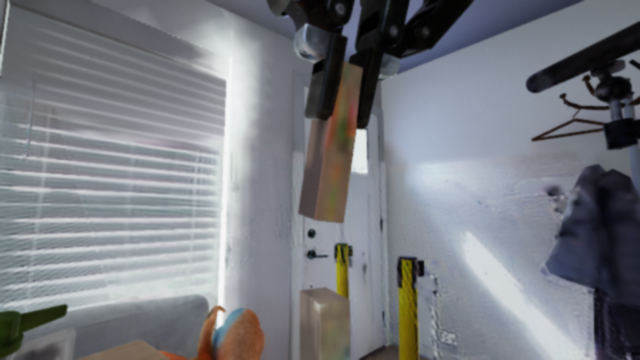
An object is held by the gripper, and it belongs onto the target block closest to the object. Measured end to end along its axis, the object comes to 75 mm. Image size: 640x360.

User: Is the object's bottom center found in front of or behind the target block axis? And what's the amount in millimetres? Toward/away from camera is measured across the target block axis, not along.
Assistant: Behind, 3 mm

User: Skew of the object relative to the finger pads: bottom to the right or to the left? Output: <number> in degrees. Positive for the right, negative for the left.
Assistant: -1

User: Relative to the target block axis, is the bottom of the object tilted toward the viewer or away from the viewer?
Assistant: Away

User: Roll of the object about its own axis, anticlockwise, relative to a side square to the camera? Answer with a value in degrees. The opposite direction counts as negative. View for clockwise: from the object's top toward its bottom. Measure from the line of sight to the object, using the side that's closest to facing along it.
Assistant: 23

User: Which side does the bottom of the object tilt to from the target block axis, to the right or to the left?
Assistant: Left

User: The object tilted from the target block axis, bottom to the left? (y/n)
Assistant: Yes

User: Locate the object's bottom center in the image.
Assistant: x=319, y=218

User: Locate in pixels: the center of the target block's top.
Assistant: x=323, y=294

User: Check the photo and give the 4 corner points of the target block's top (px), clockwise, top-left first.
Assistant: x=299, y=289, x=326, y=286, x=350, y=299, x=319, y=304

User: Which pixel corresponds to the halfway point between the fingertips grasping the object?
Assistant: x=335, y=122

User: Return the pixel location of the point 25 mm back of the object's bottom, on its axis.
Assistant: x=326, y=169

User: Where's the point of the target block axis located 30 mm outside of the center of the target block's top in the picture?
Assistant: x=322, y=230

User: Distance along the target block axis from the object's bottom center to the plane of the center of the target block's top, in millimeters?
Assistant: 36 mm

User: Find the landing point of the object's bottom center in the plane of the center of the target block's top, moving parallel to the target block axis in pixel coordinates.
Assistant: x=319, y=292

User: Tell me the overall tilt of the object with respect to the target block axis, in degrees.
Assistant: 9 deg
